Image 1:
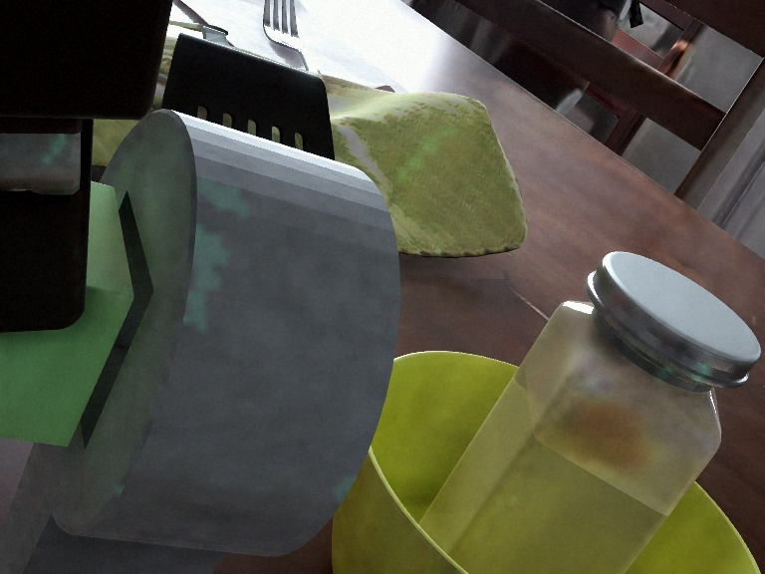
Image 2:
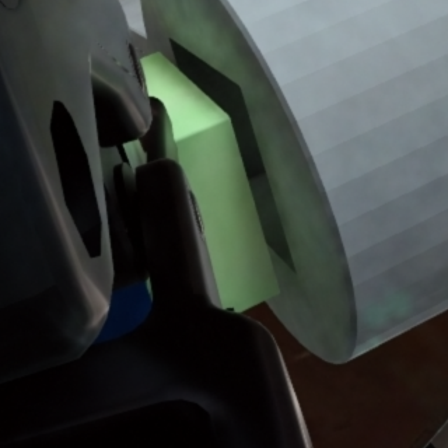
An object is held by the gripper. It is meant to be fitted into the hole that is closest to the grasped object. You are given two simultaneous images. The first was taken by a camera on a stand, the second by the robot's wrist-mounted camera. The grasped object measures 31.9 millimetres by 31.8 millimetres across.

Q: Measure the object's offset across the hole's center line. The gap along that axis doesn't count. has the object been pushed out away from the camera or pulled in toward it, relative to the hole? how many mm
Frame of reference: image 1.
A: pulled in toward the camera, 2 mm
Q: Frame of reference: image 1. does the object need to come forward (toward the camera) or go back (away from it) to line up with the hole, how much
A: back, 2 mm
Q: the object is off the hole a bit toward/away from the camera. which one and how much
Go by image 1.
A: toward, 2 mm
